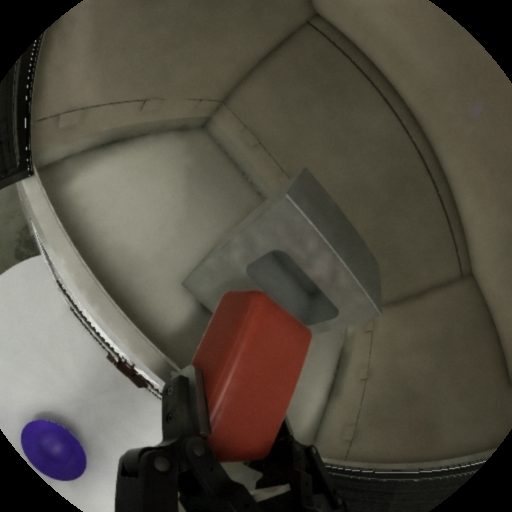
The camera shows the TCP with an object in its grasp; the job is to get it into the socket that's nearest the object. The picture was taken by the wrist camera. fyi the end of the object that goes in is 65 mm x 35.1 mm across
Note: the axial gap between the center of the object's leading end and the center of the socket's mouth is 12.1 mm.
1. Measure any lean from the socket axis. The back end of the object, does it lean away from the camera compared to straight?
Yes

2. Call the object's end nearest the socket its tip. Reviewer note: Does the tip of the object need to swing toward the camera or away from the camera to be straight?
The tip needs to swing 17.9° away from the camera.

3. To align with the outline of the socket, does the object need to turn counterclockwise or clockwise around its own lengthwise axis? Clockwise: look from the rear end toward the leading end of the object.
Counterclockwise

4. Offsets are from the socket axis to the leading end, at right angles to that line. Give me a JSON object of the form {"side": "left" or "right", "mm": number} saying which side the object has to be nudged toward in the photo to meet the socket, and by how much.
{"side": "right", "mm": 8.2}

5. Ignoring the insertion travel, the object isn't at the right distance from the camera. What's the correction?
Bring it closer to the camera.

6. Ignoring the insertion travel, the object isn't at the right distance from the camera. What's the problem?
It's too far from the camera.
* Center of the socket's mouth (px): [293, 293]
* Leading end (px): [273, 310]
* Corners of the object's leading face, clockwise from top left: [228, 287], [261, 287], [312, 328], [281, 324]
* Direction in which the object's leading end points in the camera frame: [0.35, -0.80, 0.49]
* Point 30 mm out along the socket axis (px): [279, 331]
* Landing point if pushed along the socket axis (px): [279, 296]
